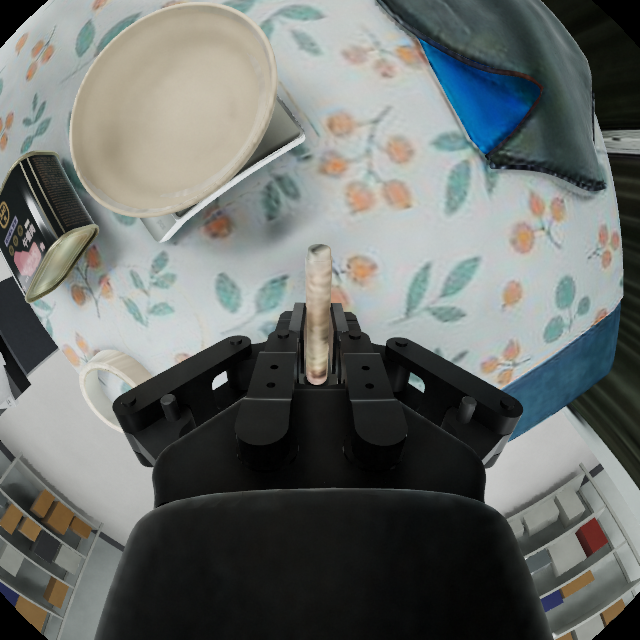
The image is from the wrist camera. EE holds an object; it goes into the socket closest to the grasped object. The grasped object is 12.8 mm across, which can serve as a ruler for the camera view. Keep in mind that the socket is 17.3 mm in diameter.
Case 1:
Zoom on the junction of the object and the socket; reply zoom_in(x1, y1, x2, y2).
zoom_in(260, 300, 380, 420)
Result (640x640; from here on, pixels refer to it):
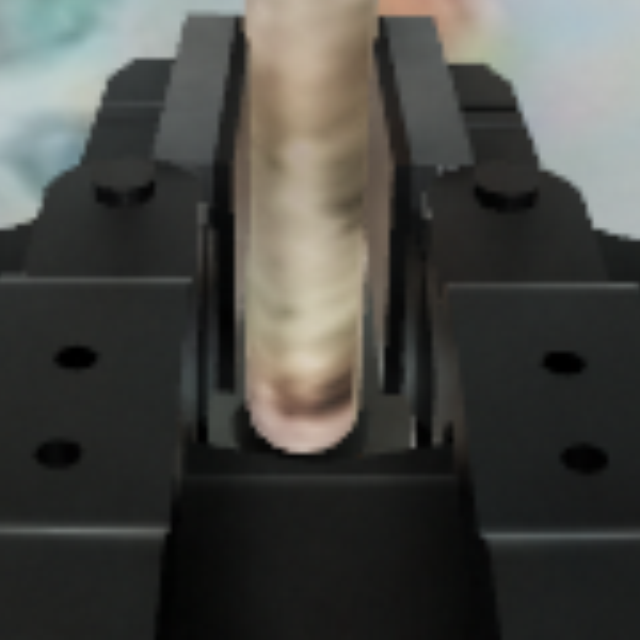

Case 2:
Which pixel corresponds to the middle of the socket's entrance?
(301, 426)

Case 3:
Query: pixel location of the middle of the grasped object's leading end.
(302, 429)

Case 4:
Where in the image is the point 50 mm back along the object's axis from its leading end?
(309, 69)

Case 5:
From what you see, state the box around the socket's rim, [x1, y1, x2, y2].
[230, 385, 373, 470]

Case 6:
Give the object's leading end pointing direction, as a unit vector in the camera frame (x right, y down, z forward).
[-0.02, 0.83, 0.56]

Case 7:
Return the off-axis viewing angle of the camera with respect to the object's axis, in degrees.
44 deg

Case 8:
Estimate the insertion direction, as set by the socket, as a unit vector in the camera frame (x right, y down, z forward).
[-0.01, 0.91, 0.42]

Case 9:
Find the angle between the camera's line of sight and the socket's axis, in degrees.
54 deg

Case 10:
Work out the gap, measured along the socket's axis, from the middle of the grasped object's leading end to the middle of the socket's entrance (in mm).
2.4 mm

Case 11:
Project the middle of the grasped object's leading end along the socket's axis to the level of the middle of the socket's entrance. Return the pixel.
(302, 445)

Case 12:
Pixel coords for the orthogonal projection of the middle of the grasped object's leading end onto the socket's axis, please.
(301, 410)

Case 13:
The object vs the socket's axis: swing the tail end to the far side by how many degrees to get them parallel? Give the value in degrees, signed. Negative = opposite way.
9

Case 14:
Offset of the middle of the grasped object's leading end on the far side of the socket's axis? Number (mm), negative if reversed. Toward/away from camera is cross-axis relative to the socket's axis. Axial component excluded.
-3.9

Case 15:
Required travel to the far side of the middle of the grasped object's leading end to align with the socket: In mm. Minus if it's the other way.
3.9
